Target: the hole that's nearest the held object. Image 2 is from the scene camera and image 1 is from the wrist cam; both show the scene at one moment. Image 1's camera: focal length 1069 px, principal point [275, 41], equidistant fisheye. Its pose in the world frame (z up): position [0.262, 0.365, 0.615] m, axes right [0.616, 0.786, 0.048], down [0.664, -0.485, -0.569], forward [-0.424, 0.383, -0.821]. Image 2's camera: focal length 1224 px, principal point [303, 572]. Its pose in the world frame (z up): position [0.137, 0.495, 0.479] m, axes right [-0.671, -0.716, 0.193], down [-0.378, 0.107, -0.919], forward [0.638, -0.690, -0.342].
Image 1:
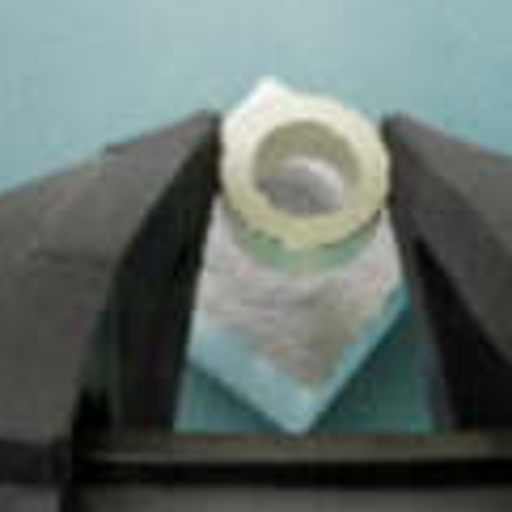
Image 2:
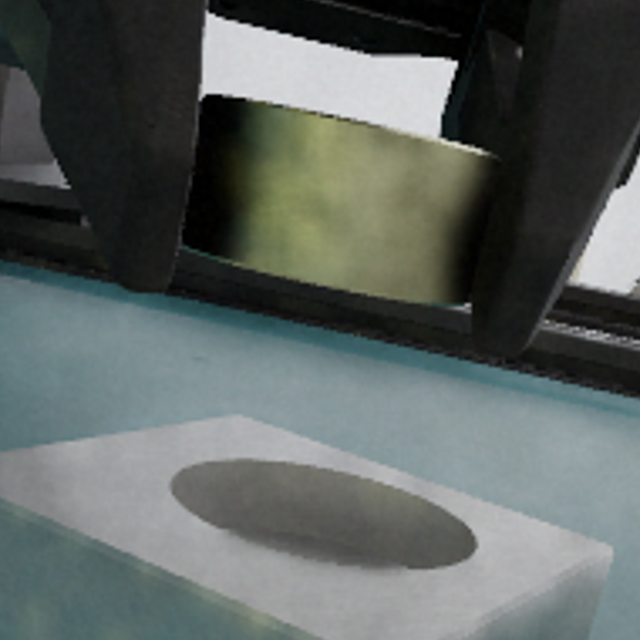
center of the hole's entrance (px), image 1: [271, 228]
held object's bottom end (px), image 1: [300, 201]
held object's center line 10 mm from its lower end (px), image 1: [305, 174]
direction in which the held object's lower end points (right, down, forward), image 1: [-0.04, 0.54, 0.84]
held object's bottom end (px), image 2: [322, 274]
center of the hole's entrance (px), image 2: [324, 509]
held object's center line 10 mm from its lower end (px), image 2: [347, 151]
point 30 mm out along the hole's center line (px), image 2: [400, 154]
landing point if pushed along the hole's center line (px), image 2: [280, 488]
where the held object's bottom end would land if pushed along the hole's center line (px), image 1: [293, 250]

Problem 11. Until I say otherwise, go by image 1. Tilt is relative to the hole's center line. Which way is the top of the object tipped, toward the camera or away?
toward

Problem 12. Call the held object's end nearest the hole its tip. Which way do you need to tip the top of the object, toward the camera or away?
away

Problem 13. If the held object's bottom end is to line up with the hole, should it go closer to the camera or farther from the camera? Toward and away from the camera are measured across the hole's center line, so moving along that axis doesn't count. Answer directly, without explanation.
farther

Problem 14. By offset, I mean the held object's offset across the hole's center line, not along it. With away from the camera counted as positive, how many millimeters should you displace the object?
4 mm

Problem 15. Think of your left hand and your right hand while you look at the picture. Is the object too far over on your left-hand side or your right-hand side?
It's too far over on the right-hand side.

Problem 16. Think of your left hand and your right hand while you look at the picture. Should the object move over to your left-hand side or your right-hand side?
It should move over to the left-hand side.

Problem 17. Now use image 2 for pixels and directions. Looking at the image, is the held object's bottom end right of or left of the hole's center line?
left

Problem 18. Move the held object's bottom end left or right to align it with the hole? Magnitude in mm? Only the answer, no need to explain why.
4 mm right
